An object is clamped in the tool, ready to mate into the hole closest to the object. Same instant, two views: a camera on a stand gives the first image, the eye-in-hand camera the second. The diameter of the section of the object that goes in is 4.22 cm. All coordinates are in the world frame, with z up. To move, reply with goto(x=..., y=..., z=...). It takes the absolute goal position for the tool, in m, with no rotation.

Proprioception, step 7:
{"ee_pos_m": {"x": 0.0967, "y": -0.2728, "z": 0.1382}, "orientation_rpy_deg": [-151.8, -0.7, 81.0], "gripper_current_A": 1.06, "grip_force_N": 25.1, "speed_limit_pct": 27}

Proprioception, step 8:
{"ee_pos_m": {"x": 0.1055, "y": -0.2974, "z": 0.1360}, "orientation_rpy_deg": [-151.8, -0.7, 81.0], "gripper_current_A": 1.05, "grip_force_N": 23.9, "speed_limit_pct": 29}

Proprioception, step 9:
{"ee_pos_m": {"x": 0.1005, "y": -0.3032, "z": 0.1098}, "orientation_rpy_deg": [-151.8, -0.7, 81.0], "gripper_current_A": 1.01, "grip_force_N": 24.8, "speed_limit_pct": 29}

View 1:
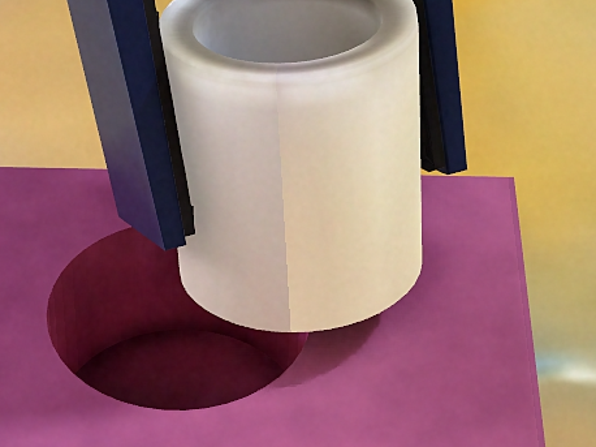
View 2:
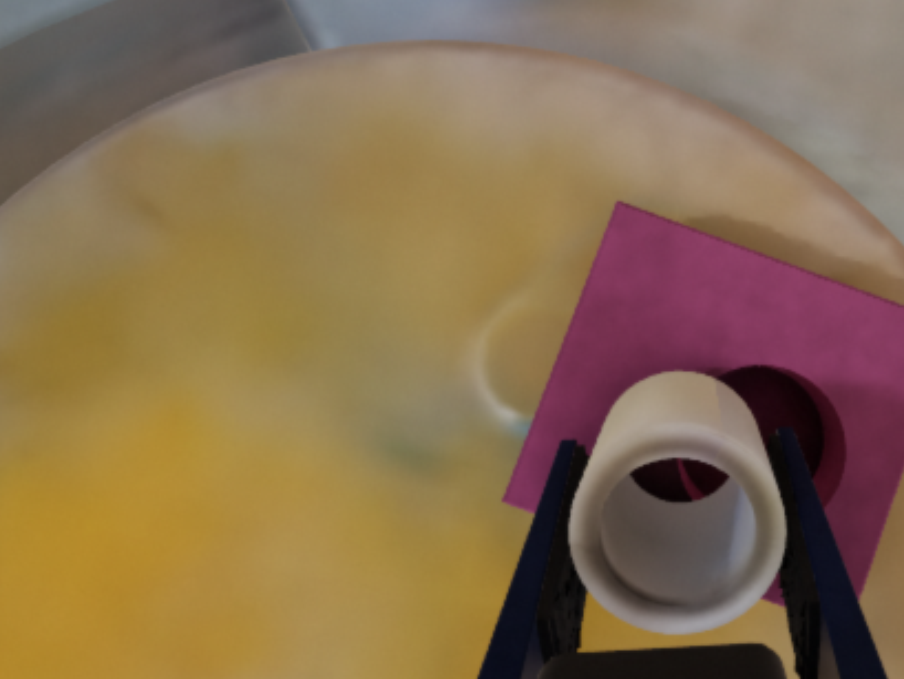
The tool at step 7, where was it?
{"x": 0.0967, "y": -0.2728, "z": 0.1382}
